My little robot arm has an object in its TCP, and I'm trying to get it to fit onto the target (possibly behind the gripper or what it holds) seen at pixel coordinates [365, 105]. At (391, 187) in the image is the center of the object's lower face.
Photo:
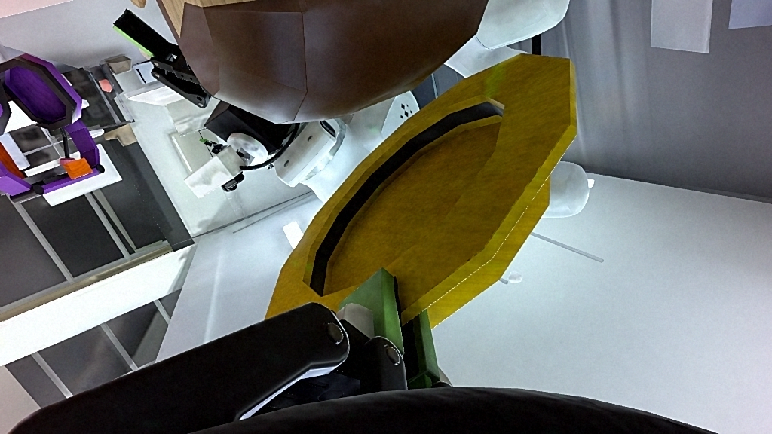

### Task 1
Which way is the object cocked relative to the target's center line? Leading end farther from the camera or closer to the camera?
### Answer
closer
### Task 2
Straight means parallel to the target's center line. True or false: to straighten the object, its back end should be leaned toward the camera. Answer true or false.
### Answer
true
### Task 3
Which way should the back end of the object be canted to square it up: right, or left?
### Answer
It should be canted left.
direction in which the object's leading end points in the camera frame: [-0.68, -0.65, -0.35]
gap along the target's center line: 45.2 mm
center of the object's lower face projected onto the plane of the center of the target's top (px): (364, 106)
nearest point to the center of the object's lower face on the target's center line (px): (393, 187)
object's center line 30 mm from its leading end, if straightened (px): (408, 235)
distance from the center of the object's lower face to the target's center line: 0.7 mm
